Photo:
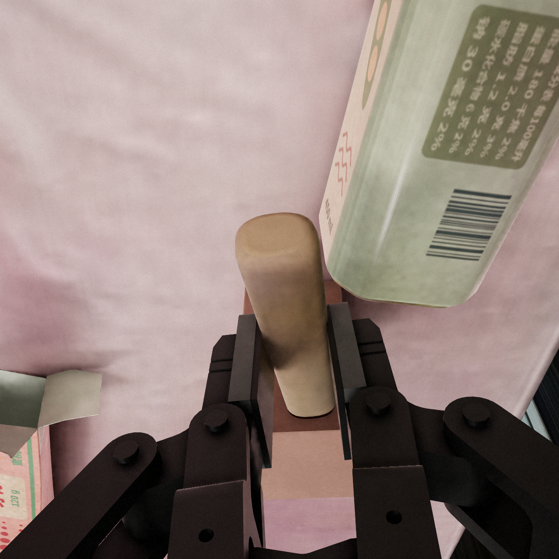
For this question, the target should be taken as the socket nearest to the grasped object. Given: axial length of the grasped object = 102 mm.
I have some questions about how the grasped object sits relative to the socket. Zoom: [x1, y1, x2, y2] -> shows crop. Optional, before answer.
[170, 160, 500, 490]
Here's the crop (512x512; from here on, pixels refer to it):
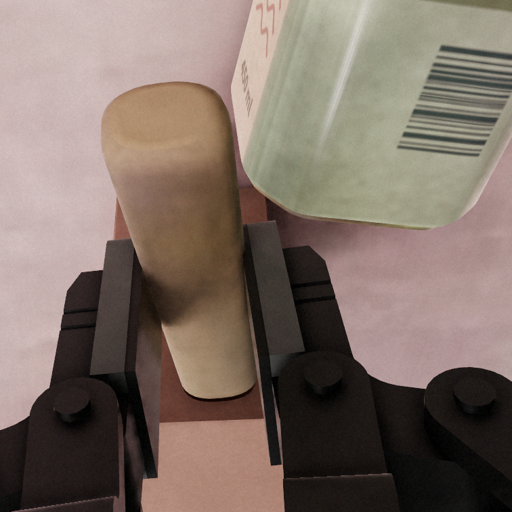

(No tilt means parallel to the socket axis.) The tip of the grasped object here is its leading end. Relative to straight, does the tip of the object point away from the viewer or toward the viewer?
away

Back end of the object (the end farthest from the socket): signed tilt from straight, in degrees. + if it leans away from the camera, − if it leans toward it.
-17°

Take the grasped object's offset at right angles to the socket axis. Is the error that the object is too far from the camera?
No

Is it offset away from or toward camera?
Toward

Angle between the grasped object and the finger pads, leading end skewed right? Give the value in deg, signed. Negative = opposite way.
0
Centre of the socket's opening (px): (218, 377)
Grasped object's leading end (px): (218, 371)
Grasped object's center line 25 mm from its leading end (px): (209, 331)
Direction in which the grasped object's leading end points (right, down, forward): [0.12, 0.51, 0.85]
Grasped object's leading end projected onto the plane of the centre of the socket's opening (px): (222, 413)
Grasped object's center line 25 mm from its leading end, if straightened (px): (213, 299)
